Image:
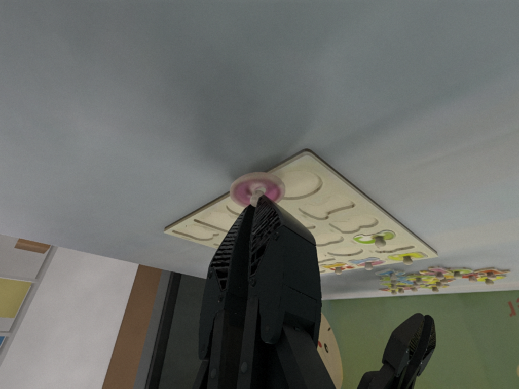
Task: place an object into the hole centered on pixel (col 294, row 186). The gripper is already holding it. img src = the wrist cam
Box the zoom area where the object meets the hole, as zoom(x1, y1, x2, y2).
zoom(170, 110, 370, 310)
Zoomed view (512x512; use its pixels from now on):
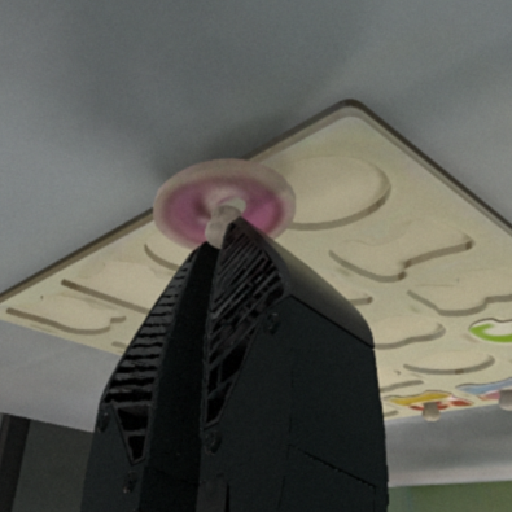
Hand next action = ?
Tilt the object's tail end 7 degrees further from the camera, pivoting on its leading end. Shift the object 2.9 cm to the right and 0.6 cm further from the camera. Then guide it straight in.
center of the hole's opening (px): [317, 197]
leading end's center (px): [222, 206]
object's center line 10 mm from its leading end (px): [219, 233]
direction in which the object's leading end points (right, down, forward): [0.06, -0.80, 0.60]
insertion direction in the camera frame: [0.05, -0.86, 0.50]
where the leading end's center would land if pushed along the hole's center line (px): [223, 184]
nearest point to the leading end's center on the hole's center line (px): [318, 218]
